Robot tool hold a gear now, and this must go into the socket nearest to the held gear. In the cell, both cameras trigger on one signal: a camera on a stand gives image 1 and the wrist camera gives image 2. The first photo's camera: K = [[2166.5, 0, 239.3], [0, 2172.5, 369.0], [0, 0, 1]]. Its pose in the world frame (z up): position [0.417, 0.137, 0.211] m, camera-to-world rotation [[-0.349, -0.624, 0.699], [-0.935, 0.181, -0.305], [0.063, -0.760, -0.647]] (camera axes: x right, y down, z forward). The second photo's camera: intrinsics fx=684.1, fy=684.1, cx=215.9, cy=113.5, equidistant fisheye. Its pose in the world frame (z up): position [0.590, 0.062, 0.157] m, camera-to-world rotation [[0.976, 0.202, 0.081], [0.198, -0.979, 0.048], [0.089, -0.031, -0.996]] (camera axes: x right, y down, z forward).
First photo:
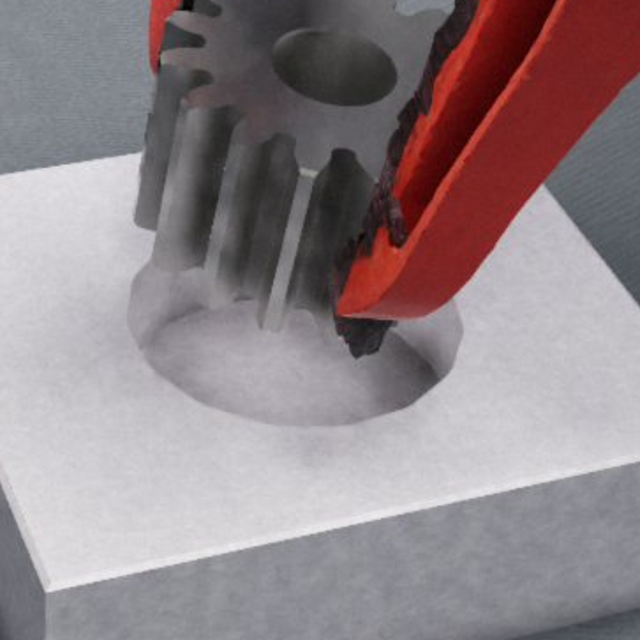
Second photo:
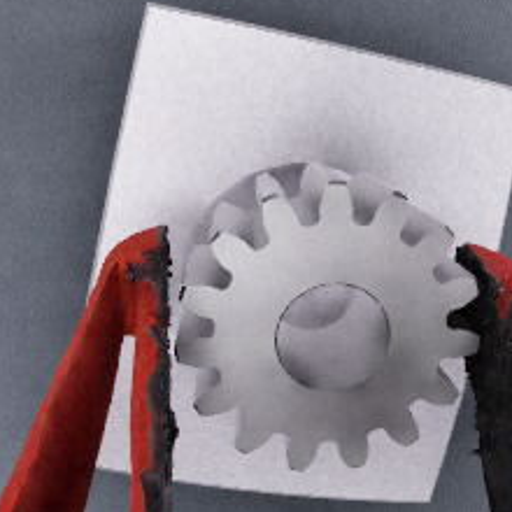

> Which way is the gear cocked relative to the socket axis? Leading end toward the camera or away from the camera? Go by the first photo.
Away
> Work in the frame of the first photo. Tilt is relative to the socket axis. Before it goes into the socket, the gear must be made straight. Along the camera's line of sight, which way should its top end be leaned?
Away from the camera
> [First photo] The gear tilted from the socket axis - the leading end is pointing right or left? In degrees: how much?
Left, 6°
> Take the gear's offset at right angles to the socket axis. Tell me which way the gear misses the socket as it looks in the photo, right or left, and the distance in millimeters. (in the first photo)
Left, 1.2 millimeters
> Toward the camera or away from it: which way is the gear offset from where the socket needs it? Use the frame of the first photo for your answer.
Toward
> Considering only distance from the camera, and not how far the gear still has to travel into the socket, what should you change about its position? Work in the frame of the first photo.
Move it farther from the camera
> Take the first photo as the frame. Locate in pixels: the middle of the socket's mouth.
[295, 314]
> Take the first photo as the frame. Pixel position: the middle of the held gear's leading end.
[295, 225]
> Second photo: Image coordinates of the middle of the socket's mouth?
[297, 280]
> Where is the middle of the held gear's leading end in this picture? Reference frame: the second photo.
[311, 287]
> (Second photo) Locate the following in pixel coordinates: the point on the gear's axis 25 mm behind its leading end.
[332, 337]
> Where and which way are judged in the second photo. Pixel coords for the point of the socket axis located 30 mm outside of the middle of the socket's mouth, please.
[338, 320]
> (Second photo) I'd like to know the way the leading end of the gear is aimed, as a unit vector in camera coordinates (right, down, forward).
[0.02, -0.02, 1.00]
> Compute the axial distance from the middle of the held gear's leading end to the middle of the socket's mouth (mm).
16.1 mm
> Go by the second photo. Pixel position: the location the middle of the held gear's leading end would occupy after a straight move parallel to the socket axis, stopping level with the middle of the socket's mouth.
[292, 269]
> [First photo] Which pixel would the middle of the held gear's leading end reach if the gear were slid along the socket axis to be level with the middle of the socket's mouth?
[285, 323]
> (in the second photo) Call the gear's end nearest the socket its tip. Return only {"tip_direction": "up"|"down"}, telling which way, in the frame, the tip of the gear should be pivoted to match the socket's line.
{"tip_direction": "down"}
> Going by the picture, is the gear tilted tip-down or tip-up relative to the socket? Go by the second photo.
tip-up
